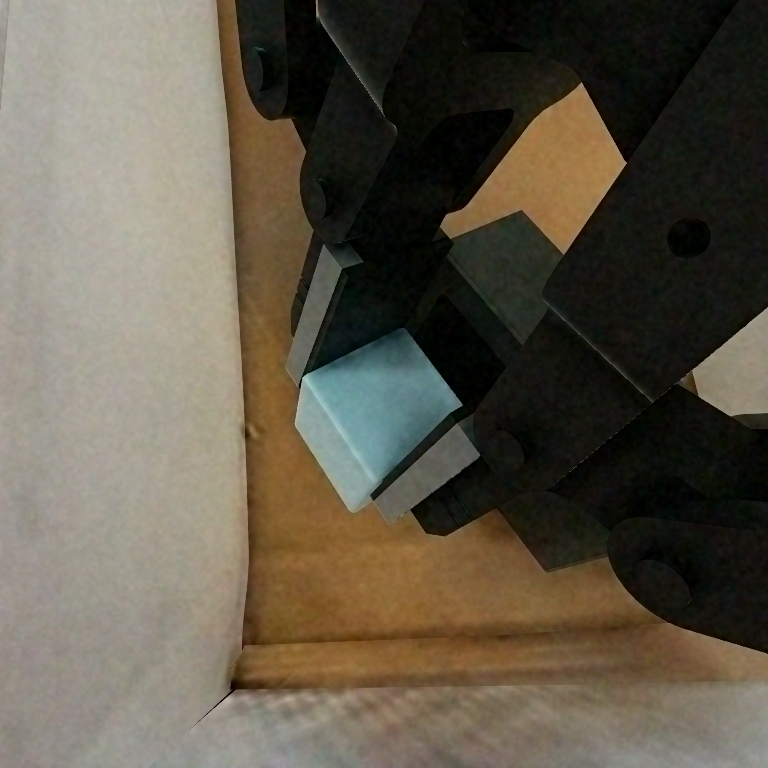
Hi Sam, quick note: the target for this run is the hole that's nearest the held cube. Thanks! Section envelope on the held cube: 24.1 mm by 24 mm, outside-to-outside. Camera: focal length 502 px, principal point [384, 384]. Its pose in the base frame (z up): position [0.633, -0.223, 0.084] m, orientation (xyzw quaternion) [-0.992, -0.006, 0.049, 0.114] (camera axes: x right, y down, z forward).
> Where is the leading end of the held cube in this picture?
[422, 396]

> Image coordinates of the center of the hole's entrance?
[456, 373]

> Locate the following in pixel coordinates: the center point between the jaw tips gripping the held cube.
[384, 410]

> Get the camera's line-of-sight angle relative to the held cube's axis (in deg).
62°

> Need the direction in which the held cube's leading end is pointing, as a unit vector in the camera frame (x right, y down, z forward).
[0.80, -0.44, 0.42]

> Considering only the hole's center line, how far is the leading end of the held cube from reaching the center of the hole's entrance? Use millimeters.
7.4 mm

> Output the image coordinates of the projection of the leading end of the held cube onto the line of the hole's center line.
[431, 388]

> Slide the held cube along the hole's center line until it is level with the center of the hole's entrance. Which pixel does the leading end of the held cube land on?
[446, 381]

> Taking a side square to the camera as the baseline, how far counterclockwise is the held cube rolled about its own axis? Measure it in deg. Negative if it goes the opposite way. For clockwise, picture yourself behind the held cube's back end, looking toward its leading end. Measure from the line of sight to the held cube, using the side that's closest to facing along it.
13

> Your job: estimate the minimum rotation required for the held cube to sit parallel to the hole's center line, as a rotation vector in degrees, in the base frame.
[-2, 4, 2]

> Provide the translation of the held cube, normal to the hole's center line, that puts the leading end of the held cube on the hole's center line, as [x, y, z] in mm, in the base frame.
[2.1, 0.7, 4.1]

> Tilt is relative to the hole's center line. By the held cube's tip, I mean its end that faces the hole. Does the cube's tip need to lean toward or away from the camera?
It needs to lean away from the camera.

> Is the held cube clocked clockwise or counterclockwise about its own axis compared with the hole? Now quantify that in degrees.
0°

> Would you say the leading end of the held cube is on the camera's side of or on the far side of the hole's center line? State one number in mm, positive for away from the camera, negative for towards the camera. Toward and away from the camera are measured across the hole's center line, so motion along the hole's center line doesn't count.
4.6

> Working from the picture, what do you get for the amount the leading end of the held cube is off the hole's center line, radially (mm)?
4.6 mm
